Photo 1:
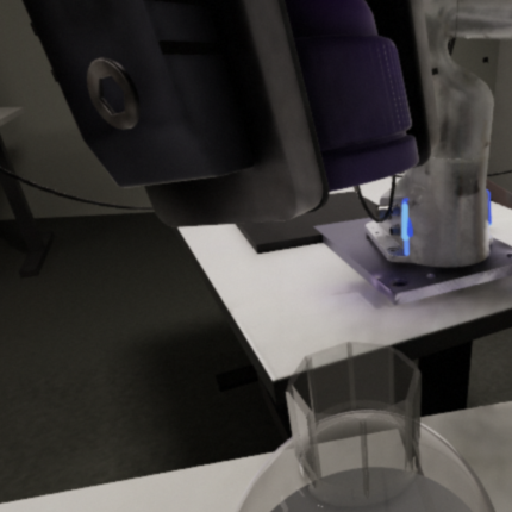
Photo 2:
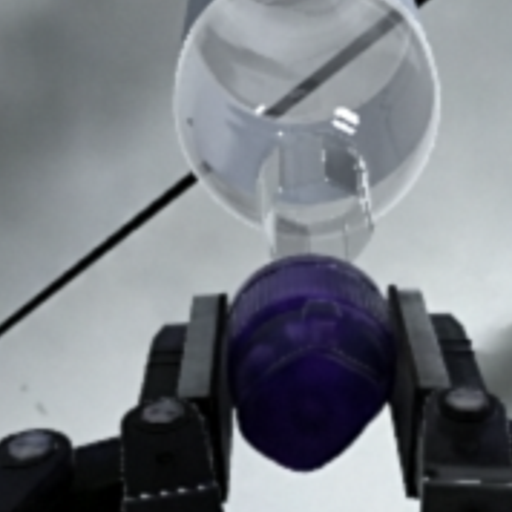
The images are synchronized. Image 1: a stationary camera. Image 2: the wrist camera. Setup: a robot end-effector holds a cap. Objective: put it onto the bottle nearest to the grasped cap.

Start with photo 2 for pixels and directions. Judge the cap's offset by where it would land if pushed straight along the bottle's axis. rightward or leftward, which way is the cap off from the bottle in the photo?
leftward
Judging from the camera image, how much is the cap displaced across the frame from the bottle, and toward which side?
3 mm toward the left
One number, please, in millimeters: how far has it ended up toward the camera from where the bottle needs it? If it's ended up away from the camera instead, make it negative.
+3 mm
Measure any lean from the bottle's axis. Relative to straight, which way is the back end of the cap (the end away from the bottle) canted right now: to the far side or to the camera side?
Camera side
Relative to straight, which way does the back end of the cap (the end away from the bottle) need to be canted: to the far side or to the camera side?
Far side
